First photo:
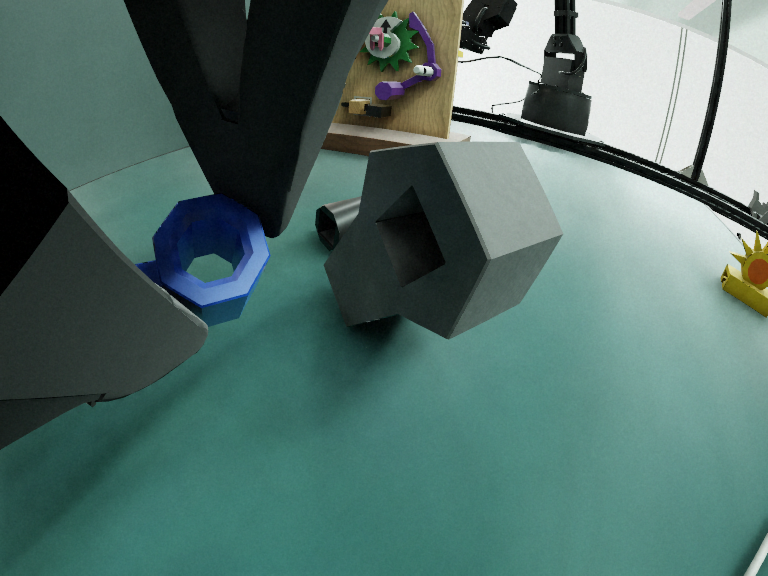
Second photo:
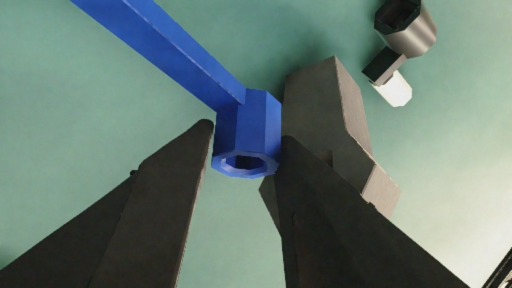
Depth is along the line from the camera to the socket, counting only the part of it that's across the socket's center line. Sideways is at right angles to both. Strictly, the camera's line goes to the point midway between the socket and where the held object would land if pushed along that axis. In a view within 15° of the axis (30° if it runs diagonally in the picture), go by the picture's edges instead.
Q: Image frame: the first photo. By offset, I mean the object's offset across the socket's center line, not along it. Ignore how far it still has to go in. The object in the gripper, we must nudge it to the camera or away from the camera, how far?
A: Away from the camera, 3 mm.

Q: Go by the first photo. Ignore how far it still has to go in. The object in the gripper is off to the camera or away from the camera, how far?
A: To the camera, 3 mm.

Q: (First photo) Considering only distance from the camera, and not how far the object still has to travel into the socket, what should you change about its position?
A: Move it farther from the camera

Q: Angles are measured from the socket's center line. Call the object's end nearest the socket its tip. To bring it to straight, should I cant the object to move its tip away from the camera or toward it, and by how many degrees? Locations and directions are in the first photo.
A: Tip toward the camera, 1.6°

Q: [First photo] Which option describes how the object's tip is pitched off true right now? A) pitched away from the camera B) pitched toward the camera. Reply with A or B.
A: A

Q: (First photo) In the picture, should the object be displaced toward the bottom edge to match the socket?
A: Yes

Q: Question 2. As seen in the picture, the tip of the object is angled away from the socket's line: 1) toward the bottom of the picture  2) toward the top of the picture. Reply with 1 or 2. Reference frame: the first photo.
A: 1
